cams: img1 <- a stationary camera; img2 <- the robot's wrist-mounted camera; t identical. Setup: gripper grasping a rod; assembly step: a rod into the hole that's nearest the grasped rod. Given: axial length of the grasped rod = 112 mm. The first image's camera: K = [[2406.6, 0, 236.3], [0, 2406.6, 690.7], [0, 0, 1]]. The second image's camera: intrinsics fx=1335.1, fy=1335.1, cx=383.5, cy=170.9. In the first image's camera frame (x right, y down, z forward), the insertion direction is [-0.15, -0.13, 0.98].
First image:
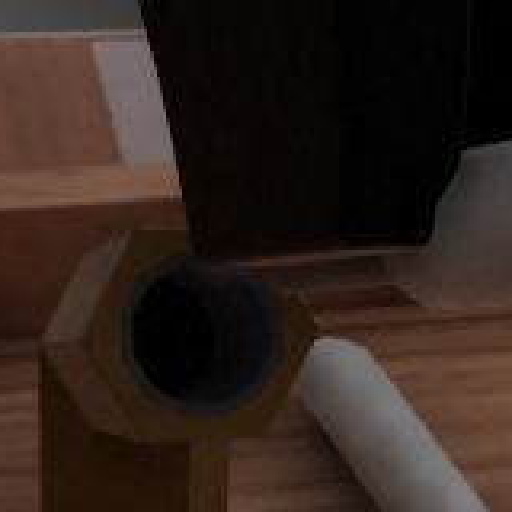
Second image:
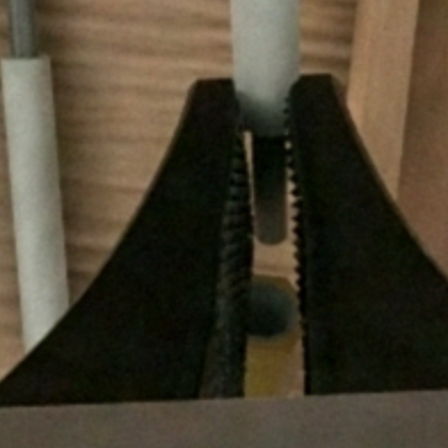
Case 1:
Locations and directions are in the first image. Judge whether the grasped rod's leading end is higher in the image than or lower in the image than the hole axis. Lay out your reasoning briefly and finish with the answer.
Leading end at [288, 257], hole at [202, 334]
Gap along the axis ≈ 21.4 mm
Pushed straight in, it lands at [236, 270]
Its miss has a component of 63.9 px up in the image
Scale that way ≈ 14.22 px/mm
Offset = 63.9 / 14.22 = 4.5 mm
Answer: Higher

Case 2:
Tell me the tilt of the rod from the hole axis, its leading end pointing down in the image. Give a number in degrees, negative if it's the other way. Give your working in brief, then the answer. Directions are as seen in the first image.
Leading end at [288, 257]
20 mm back along its center line: [428, 236]
If it were straight, that would be at [352, 241]
The difference has a component of 5.8 px up in the image
At about 18.63 px/mm, that's 5.8 / 18.63 = 0.3 mm
Its tail end leans asin(0.3 / 20) = 1° that way, so its leading end points down in the image
Answer: 1

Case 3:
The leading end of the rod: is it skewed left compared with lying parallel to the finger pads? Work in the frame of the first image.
No

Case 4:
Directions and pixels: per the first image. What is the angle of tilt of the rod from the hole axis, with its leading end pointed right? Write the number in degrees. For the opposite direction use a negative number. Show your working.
Leading end at [288, 257]
20 mm back along its center line: [428, 236]
If it were straight, that would be at [352, 241]
The difference has a component of 77.2 px right
At about 17.94 px/mm, that's 77.2 / 17.94 = 4.3 mm
Its tail end leans asin(4.3 / 20) = 12° that way, so its leading end points left
Answer: -12
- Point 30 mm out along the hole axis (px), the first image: [272, 328]
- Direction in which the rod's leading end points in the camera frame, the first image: [-0.36, -0.11, 0.93]
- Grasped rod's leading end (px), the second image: [271, 234]
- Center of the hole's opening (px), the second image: [260, 310]
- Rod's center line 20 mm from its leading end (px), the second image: [268, 128]
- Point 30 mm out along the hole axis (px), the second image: [302, 171]
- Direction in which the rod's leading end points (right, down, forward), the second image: [-0.04, 0.71, 0.70]
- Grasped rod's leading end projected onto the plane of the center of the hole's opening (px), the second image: [242, 331]

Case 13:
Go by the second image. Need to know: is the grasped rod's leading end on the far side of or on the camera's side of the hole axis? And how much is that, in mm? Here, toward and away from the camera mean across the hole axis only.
4.9 mm to the camera's side

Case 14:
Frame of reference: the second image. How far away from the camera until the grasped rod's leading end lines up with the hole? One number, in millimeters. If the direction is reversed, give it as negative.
4.9
